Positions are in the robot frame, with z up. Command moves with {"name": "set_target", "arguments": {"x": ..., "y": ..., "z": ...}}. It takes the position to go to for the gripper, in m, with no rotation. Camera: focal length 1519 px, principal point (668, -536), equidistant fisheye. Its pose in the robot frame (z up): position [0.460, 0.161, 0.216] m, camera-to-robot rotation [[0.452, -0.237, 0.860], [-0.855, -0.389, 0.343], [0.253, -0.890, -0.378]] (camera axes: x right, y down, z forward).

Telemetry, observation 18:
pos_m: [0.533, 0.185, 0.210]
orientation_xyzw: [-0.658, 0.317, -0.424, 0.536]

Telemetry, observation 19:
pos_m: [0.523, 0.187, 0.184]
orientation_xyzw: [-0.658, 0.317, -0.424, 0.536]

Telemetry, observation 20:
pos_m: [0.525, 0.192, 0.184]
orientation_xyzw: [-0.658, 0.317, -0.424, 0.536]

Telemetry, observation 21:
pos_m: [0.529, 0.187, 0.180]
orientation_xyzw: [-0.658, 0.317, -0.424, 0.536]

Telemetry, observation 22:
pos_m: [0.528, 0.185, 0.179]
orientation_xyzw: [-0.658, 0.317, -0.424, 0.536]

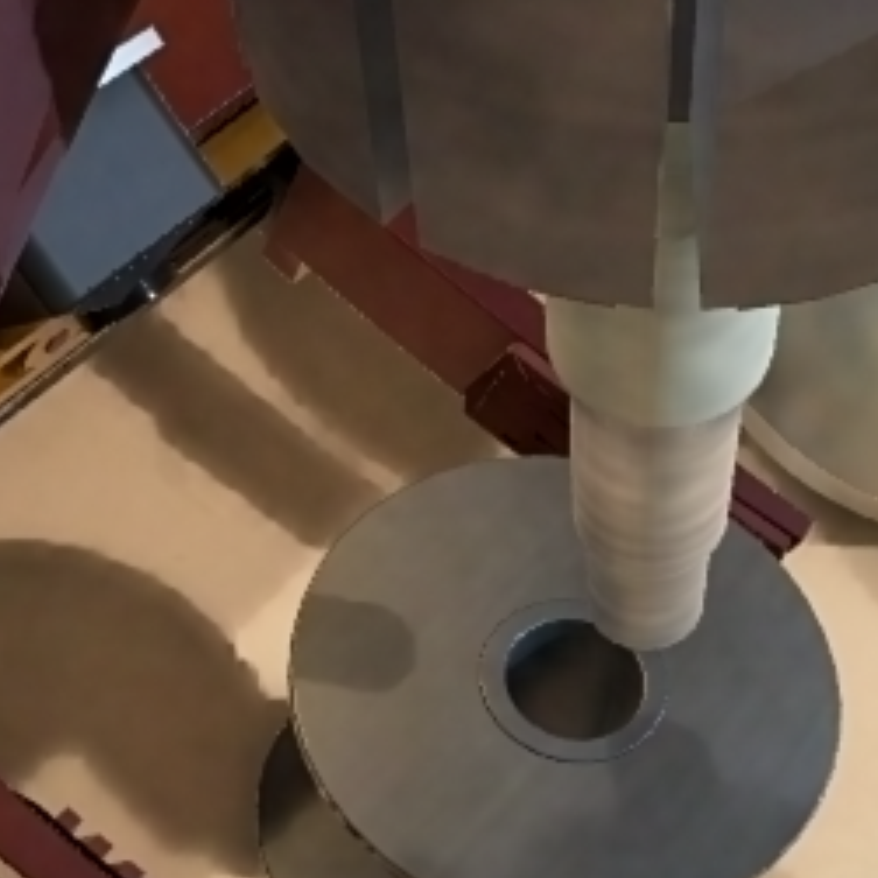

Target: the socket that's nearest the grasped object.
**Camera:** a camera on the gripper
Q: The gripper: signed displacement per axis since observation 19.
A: [0.005, -0.002, -0.005]
